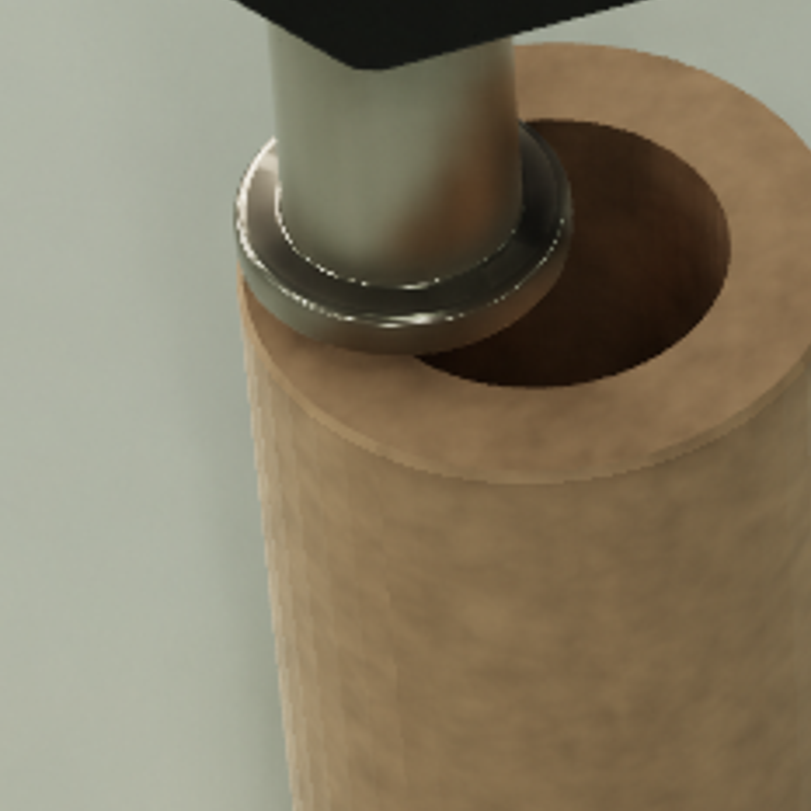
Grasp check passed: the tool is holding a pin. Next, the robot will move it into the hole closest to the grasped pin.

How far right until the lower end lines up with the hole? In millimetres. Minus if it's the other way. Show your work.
Lower end at (404, 240), hole at (541, 251)
Gap along the axis ≈ 0.3 mm
Pushed straight in, it lands at (404, 244)
Its miss has a component of 135.9 px left
Scale that way ≈ 18.78 px/mm
Offset = 135.9 / 18.78 = 7.2 mm
Final answer: +7.2
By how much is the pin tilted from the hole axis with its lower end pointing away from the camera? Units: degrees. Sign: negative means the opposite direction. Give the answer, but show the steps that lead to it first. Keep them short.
Lower end at (404, 240)
10 mm back along its center line: (394, 106)
If it were straight, that would be at (392, 106)
The difference has a component of 0.6 px toward the camera
At about 13.3 px/mm, that's 0.6 / 13.3 = 0.0 mm
Its back end leans asin(0.0 / 10) = 0° that way
Final answer: 0
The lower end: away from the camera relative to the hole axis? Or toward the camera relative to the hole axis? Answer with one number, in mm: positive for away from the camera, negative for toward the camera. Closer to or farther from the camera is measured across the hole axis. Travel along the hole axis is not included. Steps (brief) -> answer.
Lower end at (404, 240), hole at (541, 251)
Gap along the axis ≈ 0.3 mm
Pushed straight in, it lands at (404, 244)
Its miss has a component of 18.7 px away from the camera
Scale that way ≈ 13.33 px/mm
Offset = 18.7 / 13.33 = 1.4 mm
Final answer: +1.4
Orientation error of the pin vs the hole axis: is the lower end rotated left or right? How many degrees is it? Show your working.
Lower end at (404, 240)
10 mm back along its center line: (394, 106)
If it were straight, that would be at (392, 106)
The difference has a component of 2.1 px right
At about 19.05 px/mm, that's 2.1 / 19.05 = 0.1 mm
Its back end leans asin(0.1 / 10) = 1° that way, so its lower end points left
Final answer: 1 degree left
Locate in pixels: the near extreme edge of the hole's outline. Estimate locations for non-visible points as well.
(553, 387)
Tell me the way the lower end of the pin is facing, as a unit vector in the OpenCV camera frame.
[0.06, 0.69, 0.72]
